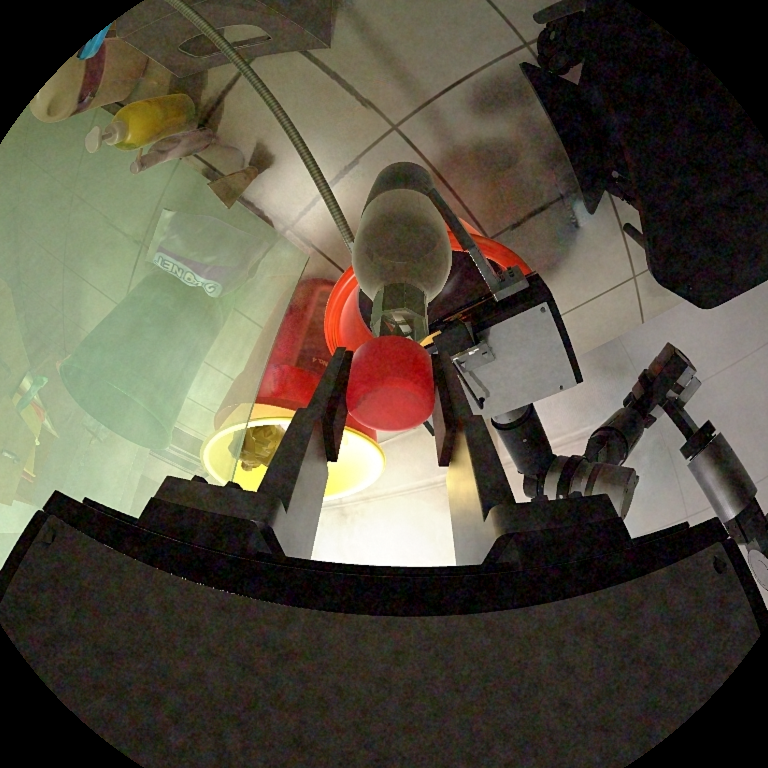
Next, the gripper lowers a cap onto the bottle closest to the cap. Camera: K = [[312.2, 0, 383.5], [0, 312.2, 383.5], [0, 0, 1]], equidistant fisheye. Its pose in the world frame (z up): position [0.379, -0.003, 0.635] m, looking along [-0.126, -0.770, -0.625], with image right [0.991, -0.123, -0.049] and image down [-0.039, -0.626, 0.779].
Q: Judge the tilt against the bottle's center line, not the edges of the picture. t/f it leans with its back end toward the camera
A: true
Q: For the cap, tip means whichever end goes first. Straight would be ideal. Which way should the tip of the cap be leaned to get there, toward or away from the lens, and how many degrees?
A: Toward the lens, 4°
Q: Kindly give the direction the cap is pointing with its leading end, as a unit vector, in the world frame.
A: [-0.01, -0.07, -1.00]
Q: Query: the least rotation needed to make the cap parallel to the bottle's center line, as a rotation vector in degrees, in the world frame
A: [4, -1, 0]
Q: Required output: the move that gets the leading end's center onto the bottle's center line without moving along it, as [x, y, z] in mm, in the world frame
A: [2.7, 0.0, 0.0]
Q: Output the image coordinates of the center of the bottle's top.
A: x=399, y=330
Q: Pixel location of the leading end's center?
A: x=392, y=363
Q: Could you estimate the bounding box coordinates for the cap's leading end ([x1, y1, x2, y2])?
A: [353, 333, 430, 389]
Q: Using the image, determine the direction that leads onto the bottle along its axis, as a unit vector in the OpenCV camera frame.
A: [0.05, -0.78, 0.63]
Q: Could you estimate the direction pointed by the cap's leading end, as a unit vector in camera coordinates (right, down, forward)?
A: [0.05, -0.73, 0.68]
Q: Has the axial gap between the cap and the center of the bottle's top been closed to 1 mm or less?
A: no
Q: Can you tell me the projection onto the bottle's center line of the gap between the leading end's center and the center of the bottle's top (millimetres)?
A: 19
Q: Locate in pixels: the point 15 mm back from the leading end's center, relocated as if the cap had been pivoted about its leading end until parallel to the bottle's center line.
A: x=390, y=394
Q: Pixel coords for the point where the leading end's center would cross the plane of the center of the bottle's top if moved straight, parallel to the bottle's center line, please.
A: x=393, y=330
